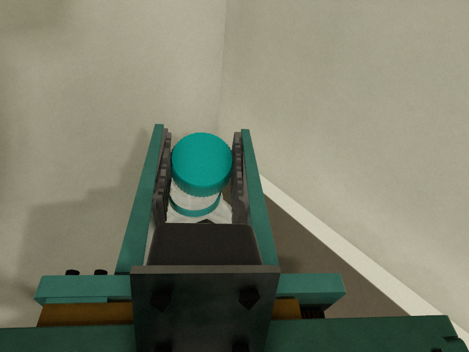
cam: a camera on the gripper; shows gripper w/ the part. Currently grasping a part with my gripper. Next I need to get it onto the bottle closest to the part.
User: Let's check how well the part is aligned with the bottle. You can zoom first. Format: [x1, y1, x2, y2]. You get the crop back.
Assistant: [160, 120, 270, 230]
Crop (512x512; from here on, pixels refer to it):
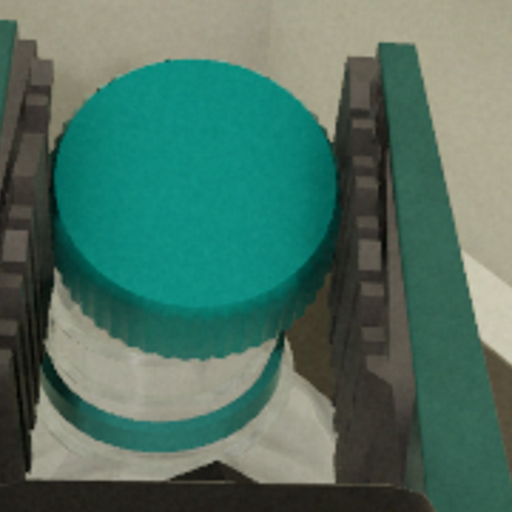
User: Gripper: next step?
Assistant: Tilt the part's back end 19° farther from the camera, pivoting on its bottom. Shift the part 0.36 cm left. Then slide it straight on.
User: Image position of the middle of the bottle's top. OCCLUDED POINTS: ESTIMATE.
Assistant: [161, 267]
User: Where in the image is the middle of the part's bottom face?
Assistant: [194, 227]
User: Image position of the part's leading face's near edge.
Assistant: [192, 361]
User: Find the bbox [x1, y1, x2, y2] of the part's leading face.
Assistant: [49, 105, 335, 361]
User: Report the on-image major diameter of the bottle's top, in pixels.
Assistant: 244
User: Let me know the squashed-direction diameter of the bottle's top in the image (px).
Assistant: 175
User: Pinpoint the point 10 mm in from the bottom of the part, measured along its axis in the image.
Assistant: [196, 186]
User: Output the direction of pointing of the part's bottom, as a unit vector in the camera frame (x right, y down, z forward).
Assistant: [-0.13, 0.41, 0.90]
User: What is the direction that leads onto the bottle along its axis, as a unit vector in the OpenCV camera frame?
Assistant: [-0.10, 0.69, 0.72]
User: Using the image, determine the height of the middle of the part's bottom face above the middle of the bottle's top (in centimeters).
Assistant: 0.64
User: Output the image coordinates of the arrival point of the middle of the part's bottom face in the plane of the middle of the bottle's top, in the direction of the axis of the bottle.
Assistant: [193, 267]
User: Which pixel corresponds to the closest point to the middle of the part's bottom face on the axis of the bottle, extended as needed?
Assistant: [161, 228]
